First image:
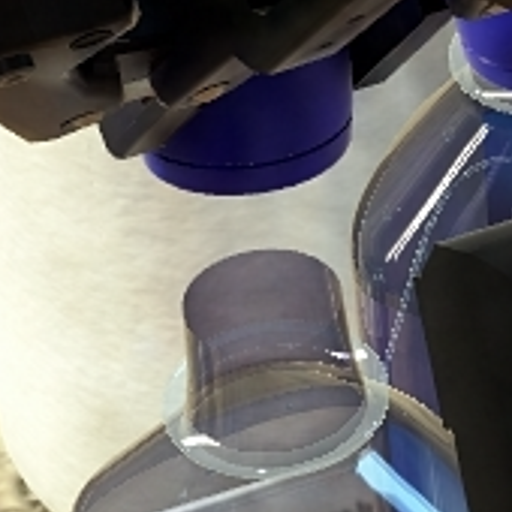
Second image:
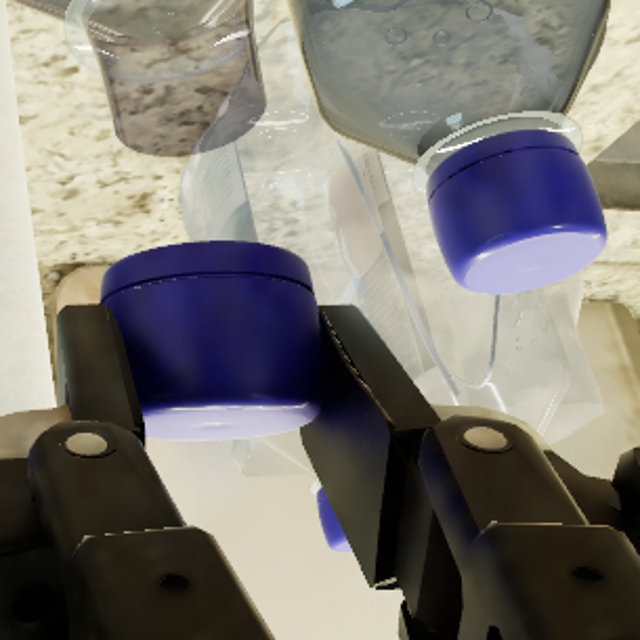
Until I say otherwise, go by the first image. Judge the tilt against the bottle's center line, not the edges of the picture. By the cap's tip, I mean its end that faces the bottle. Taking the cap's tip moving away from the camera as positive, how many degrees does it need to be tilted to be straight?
11.0°
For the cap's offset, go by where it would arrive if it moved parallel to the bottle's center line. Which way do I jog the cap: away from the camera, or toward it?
toward
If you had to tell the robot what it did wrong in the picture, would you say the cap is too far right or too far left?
I'd say it's too far right.
